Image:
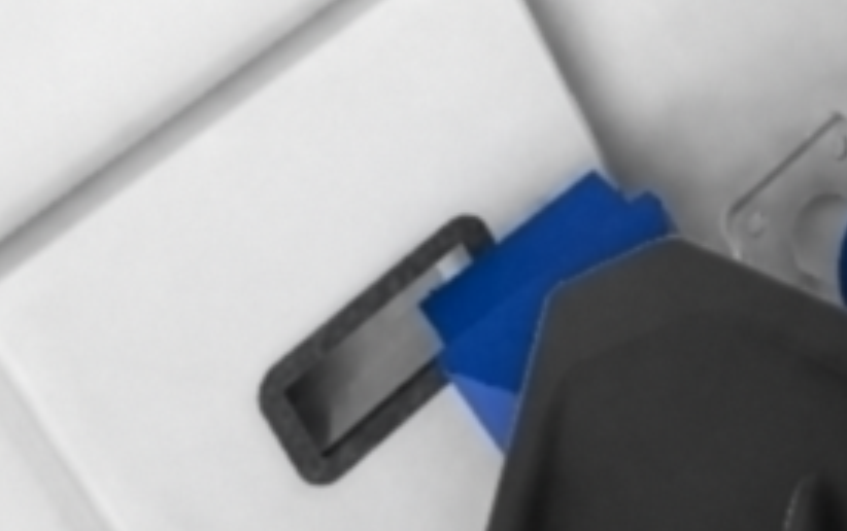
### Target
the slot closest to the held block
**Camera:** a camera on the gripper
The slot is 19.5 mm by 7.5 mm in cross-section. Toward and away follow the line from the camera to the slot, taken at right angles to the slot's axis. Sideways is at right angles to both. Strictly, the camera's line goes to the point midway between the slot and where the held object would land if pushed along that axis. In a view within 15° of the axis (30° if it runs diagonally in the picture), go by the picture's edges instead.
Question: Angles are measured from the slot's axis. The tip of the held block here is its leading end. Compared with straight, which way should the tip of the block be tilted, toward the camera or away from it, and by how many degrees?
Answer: Toward the camera, 3°
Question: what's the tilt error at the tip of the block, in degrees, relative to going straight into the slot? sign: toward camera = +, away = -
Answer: -3°
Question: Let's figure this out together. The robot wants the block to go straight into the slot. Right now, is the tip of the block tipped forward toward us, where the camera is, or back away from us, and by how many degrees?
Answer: Back away from us, 3 degrees.
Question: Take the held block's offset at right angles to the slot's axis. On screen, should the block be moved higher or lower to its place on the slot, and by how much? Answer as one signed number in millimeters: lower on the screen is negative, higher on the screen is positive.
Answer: -10 mm
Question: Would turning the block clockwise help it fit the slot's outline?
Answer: Yes.
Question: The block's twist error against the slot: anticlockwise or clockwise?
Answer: The twist error is anticlockwise.
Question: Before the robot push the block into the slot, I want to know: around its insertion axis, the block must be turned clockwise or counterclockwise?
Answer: Clockwise
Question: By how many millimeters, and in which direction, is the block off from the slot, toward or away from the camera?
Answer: 6 mm away from the camera
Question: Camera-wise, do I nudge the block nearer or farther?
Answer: nearer
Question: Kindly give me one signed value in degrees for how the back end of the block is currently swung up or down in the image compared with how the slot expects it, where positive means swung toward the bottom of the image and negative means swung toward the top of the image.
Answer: +13°
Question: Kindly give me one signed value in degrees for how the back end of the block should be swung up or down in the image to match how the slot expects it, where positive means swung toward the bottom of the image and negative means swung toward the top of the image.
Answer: -13°
